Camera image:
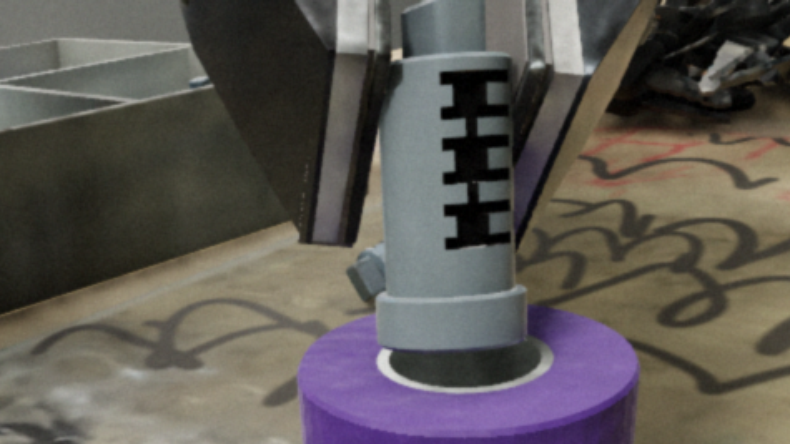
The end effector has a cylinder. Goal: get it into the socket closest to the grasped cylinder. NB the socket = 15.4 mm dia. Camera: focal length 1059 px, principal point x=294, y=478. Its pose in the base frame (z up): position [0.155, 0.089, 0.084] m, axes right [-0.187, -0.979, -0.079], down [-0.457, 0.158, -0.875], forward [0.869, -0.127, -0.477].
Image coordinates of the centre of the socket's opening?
x=464, y=357
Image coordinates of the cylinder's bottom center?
x=451, y=341
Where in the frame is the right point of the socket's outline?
x=541, y=355
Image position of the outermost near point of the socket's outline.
x=464, y=388
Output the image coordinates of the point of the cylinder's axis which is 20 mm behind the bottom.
x=445, y=128
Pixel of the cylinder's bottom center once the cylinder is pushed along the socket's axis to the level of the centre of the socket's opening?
x=451, y=369
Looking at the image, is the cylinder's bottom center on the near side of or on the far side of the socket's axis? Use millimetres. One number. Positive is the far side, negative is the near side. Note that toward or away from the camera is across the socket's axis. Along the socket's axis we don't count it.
-3.1
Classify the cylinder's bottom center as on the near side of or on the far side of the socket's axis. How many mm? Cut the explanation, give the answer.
3.1 mm to the near side
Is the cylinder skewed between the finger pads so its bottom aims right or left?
right
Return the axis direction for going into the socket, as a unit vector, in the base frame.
[0.00, 0.00, -1.00]
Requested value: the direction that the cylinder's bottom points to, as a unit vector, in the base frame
[-0.22, 0.05, -0.97]
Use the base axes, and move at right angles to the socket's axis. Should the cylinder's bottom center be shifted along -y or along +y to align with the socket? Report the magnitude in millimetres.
2.1 mm -y
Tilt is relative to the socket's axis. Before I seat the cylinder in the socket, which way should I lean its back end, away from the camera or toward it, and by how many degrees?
Toward the camera, by 13 degrees.
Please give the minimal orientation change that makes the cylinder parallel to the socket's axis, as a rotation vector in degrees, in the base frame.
[-3, -13, 0]
